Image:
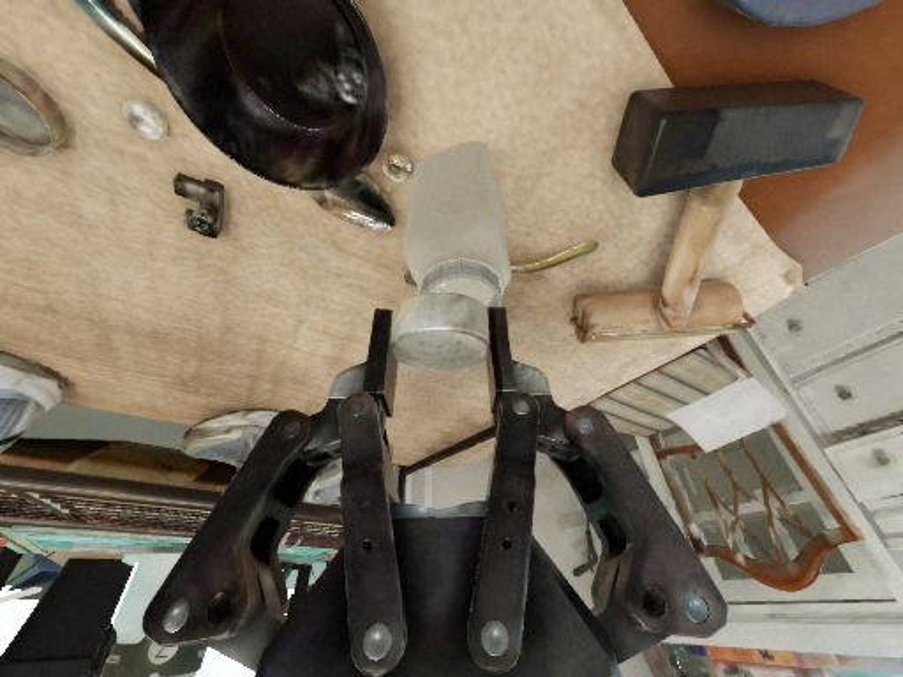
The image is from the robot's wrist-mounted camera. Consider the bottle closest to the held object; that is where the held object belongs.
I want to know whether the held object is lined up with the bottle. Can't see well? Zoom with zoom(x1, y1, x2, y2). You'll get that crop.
zoom(320, 210, 520, 410)
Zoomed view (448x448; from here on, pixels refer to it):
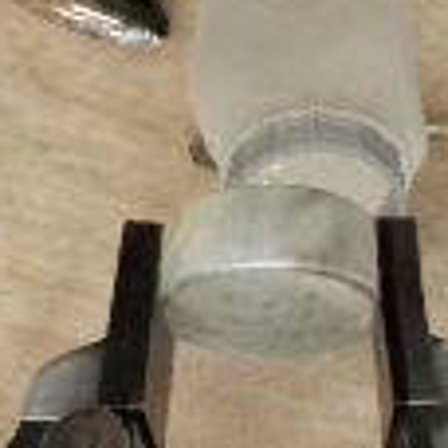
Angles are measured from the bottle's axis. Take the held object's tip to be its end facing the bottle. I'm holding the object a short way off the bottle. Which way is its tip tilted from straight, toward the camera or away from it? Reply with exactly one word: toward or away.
toward
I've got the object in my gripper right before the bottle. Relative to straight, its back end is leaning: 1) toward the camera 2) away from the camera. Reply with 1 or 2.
2
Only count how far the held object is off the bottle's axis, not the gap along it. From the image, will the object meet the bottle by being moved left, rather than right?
No
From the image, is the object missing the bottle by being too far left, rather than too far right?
Yes
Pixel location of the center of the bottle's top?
[315, 212]
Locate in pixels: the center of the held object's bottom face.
[270, 243]
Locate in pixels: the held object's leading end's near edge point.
[267, 178]
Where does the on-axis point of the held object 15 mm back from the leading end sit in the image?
[271, 315]
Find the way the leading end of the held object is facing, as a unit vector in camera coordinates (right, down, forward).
[-0.02, -0.88, 0.47]
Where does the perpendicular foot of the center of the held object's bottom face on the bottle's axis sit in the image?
[316, 243]
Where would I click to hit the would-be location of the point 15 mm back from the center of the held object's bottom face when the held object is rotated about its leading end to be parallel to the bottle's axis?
[269, 308]
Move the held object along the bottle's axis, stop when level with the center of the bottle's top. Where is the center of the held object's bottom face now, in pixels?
[271, 212]
